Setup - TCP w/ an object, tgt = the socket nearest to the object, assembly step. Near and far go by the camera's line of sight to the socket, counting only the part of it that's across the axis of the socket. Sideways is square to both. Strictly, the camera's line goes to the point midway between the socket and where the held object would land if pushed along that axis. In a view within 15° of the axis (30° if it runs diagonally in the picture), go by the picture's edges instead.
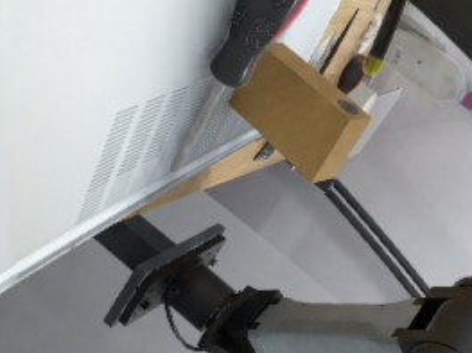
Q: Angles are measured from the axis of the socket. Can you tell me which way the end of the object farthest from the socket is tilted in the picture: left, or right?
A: Left
